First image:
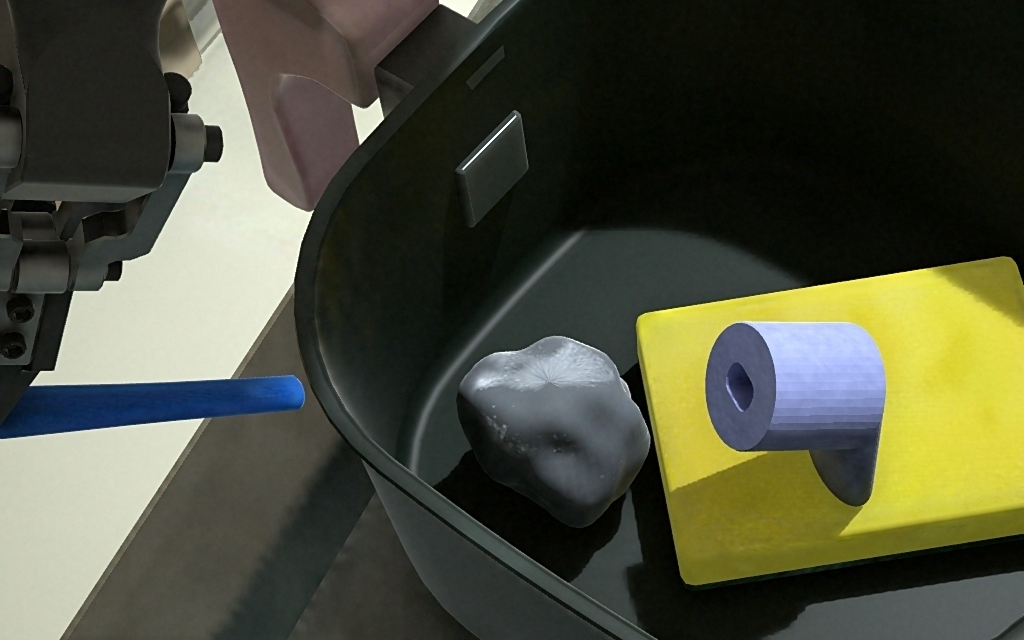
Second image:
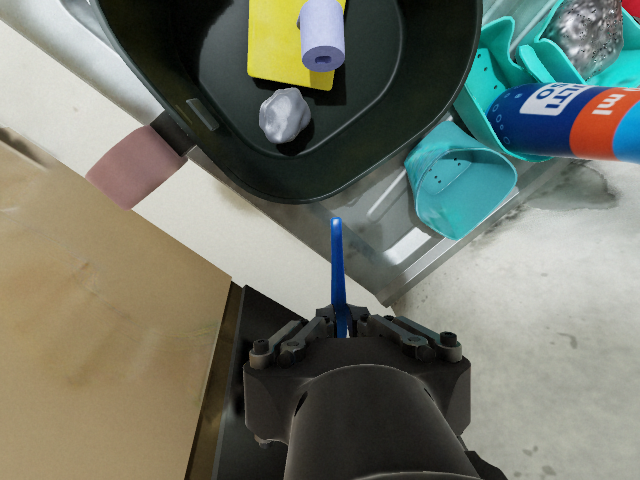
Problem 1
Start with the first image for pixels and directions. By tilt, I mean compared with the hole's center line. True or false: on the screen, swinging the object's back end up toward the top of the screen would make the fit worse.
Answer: False
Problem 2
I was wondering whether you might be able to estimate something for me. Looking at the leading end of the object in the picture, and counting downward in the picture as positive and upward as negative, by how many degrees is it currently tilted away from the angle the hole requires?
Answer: -3.4°
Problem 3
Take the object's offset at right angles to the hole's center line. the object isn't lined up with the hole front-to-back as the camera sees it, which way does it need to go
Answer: back, away from the camera
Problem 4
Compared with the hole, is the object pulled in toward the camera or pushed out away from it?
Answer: Pulled in
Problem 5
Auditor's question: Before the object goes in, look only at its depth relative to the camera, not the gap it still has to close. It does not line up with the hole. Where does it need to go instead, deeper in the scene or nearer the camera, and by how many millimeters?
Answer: Deeper in the scene, 6 mm
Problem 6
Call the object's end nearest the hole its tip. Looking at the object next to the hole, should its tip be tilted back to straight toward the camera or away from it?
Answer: Its tip should be tilted back away from the camera.
